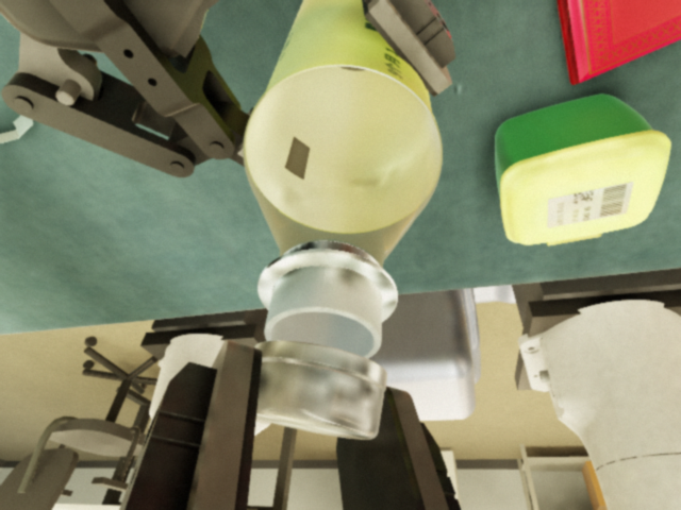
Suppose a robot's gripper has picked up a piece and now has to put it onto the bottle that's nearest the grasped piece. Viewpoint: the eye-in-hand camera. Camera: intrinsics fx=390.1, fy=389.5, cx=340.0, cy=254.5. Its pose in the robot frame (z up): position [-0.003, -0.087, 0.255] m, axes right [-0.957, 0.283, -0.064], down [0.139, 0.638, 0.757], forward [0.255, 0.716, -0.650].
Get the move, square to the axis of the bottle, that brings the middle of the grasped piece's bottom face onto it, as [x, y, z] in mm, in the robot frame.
[-0.7, -1.6, 0.0]
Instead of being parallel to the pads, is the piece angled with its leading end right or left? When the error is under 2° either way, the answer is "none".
none
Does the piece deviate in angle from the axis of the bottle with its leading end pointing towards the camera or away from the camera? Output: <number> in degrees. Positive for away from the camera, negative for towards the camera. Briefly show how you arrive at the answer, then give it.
Leading end at (320, 362)
10 mm back along its center line: (309, 413)
If it were straight, that would be at (315, 411)
The difference has a component of 3.7 px away from the camera
At about 1.75 px/mm, that's 3.7 / 1.75 = 2.1 mm
Its tail end leans asin(2.1 / 10) = 12° that way, so its leading end points towards the camera
So: -12
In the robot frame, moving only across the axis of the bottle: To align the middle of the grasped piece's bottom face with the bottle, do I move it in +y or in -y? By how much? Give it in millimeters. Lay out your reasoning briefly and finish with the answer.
Move right ≈ 0.0 mm, along [-0.93, 0.36, 0.00]
Move away from the camera ≈ -1.8 mm, along [0.36, 0.93, 0.00]
y: 0.0 × 0.36 + -1.8 × 0.93 = -1.7 mm
So: -y, 1.7 mm
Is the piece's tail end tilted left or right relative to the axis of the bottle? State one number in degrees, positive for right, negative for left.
-6
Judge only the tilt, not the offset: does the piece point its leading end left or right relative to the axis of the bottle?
Right
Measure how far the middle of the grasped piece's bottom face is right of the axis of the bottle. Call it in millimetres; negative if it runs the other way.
0.0
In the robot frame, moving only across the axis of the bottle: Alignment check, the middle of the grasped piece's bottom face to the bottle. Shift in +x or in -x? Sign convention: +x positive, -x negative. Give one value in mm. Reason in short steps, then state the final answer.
Move right ≈ 0.0 mm, along [-0.93, 0.36, 0.00]
Move away from the camera ≈ -1.8 mm, along [0.36, 0.93, 0.00]
x: 0.0 × -0.93 + -1.8 × 0.36 = -0.6 mm
So: -0.6
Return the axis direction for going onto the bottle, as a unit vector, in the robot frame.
[0.00, 0.00, -1.00]
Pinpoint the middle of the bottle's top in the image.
(322, 341)
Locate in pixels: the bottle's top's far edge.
(319, 366)
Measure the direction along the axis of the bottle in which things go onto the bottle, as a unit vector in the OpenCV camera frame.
[0.06, -0.76, 0.65]
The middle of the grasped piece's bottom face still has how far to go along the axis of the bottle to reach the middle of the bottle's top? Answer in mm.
4.0 mm
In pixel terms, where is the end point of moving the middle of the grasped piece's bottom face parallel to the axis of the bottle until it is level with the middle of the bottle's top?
(322, 345)
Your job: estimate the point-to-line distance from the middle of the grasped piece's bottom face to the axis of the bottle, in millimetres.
1.8 mm
